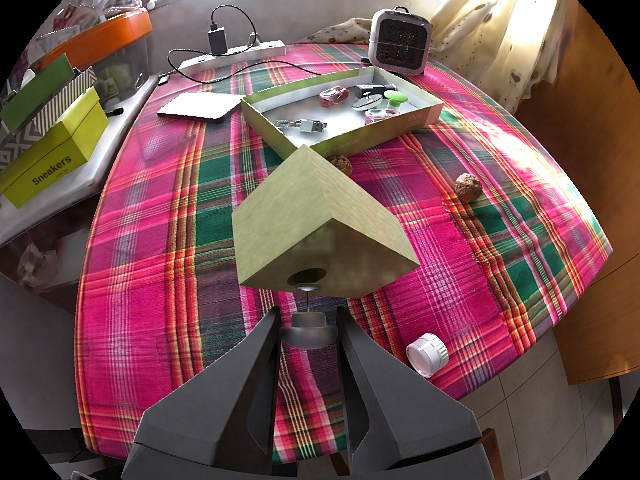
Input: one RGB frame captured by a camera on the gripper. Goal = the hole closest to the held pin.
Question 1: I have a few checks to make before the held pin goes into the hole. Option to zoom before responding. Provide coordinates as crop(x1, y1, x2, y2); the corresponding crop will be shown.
crop(240, 260, 360, 380)
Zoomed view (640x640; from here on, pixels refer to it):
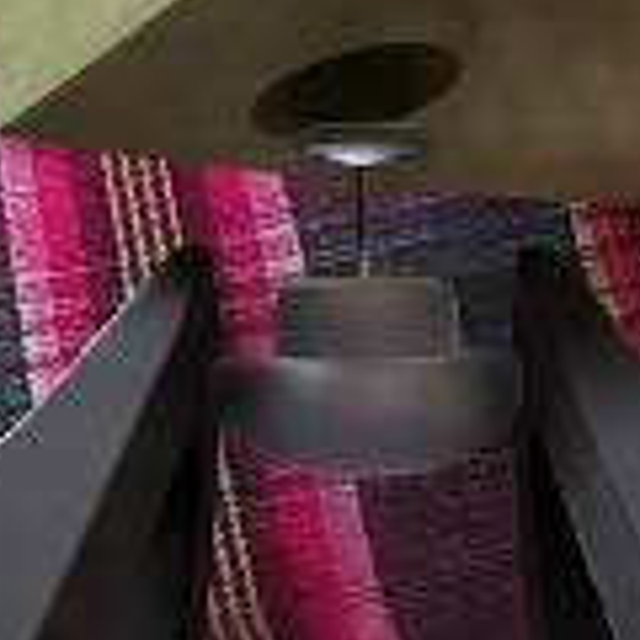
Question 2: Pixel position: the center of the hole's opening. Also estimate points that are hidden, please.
(357, 93)
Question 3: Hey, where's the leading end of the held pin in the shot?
(360, 126)
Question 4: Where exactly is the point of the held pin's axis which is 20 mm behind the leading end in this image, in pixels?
(366, 357)
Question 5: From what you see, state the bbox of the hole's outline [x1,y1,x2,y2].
[249, 43, 461, 138]
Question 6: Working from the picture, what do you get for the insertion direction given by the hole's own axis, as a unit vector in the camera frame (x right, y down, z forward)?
[-0.27, -0.83, 0.48]
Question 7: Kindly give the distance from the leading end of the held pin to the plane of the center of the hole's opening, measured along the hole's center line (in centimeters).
0.33 cm
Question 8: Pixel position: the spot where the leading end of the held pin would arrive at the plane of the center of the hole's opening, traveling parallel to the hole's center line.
(351, 92)
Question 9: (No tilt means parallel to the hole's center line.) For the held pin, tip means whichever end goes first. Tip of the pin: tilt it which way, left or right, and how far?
14° to the left
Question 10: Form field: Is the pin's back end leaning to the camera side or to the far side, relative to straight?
The back end leans 12° to the far side.
